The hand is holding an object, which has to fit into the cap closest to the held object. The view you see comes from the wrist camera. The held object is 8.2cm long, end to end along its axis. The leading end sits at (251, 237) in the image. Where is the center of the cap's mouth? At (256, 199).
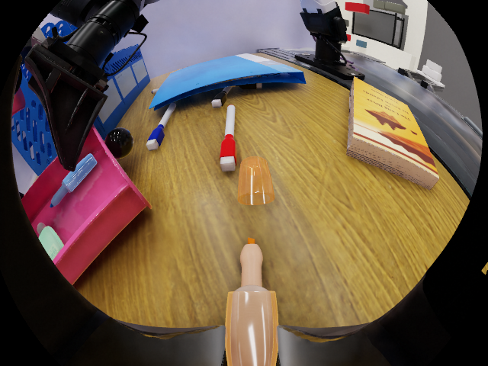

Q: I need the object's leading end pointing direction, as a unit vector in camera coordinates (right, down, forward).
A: [0.01, -0.76, 0.66]
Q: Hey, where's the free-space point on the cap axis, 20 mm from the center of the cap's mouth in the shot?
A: (257, 226)
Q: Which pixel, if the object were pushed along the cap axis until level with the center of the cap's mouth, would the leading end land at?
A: (249, 201)
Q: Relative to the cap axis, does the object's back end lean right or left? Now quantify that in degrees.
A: 1° left
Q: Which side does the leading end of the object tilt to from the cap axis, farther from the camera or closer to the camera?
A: farther
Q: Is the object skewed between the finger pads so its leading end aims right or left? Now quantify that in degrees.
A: 1° right
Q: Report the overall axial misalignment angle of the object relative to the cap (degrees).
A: 2
